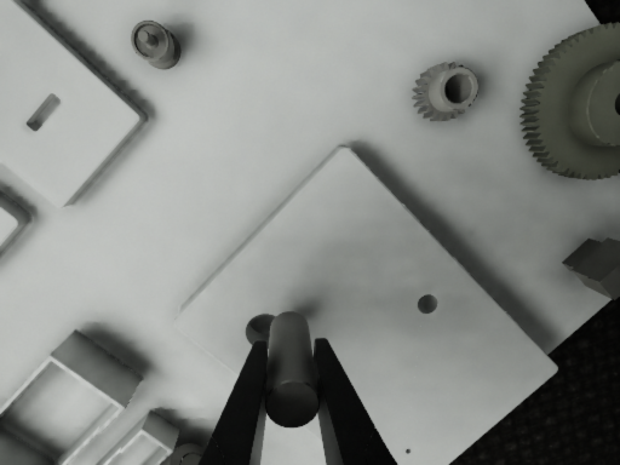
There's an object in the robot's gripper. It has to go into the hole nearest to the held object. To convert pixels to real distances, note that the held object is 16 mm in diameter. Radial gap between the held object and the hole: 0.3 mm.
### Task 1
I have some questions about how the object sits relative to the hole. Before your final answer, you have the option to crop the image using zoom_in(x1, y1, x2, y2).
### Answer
zoom_in(180, 260, 380, 460)
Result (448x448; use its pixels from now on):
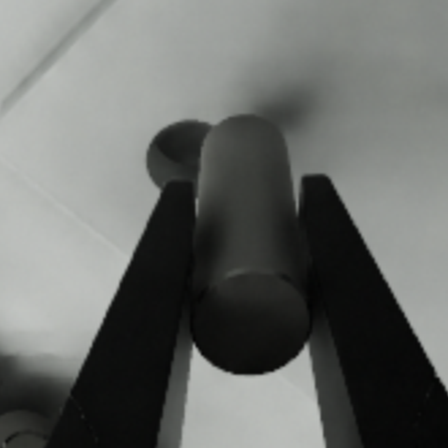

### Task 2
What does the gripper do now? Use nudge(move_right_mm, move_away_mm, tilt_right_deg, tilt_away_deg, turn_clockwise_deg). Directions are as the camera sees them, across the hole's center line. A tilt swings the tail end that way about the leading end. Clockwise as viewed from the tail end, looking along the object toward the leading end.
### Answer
nudge(-10.3, 5.9, 1, 2, 0)
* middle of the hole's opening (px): [190, 160]
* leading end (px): [244, 153]
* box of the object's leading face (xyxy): [201, 113, 287, 193]
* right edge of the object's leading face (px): [287, 153]
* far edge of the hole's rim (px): [190, 199]
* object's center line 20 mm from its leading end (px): [246, 209]
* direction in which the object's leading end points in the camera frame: [-0.07, -0.21, 0.98]
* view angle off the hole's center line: 28°
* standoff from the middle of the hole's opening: 8.7 mm
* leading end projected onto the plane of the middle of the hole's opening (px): [243, 132]
